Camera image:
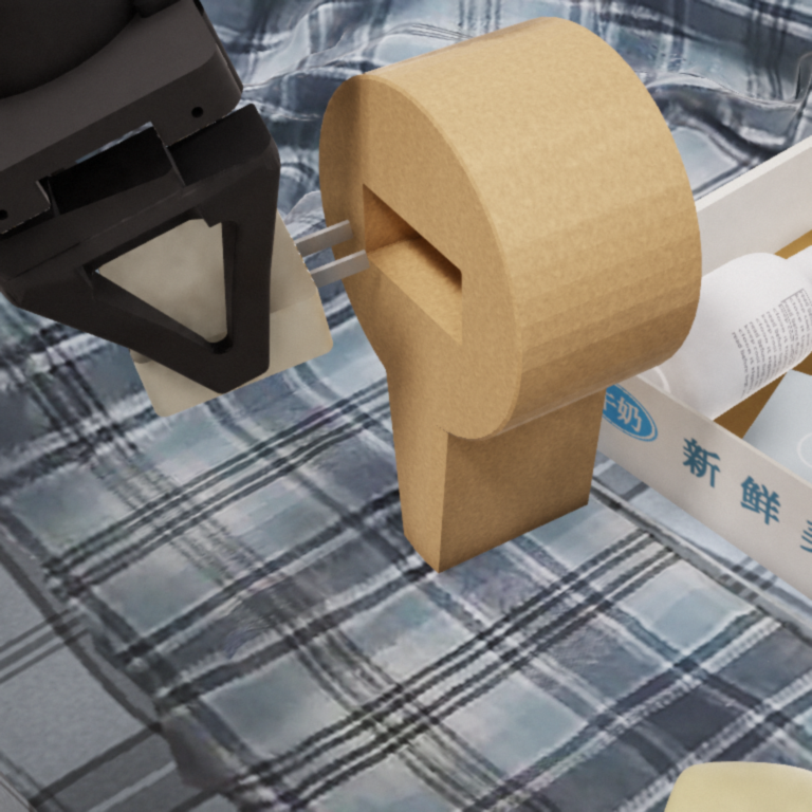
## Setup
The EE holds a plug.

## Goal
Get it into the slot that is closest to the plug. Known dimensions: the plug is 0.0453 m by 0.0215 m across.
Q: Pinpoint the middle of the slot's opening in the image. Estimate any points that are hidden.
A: [411, 263]

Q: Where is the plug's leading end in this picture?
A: [358, 243]

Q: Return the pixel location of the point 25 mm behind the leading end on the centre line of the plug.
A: [270, 278]

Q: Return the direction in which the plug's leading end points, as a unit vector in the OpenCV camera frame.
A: [0.92, -0.37, 0.11]

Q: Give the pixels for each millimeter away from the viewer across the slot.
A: 1.7

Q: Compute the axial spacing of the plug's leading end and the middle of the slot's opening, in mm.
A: 2.5 mm

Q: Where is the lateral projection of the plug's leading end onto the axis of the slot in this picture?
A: [402, 266]

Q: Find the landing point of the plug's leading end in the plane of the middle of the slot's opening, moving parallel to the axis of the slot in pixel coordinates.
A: [367, 240]

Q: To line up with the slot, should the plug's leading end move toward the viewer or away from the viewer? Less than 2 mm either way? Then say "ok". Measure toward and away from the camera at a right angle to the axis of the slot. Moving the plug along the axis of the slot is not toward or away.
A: toward

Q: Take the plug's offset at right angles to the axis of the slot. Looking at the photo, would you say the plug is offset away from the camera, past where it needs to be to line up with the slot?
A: Yes

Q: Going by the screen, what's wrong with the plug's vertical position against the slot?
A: It's high

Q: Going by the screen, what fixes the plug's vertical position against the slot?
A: Bring it lower

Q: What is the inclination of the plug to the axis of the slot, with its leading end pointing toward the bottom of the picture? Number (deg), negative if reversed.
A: -1.1

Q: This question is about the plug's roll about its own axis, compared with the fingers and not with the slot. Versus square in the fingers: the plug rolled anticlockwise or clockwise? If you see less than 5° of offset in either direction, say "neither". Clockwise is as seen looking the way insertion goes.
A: clockwise

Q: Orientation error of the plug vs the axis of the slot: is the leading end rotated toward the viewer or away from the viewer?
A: toward

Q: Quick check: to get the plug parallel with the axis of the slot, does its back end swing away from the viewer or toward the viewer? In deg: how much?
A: toward, 16.1°

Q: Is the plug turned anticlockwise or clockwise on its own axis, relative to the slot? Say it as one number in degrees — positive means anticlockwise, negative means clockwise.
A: -5.7
